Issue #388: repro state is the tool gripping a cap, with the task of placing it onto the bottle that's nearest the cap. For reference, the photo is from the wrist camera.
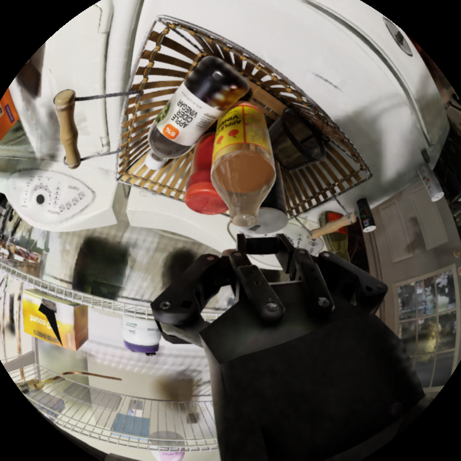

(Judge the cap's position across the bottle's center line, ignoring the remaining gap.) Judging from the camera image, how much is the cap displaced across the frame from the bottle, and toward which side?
15.9 mm toward the right
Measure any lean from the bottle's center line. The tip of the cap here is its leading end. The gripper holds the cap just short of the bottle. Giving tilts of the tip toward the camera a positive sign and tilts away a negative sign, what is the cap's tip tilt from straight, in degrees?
+20°
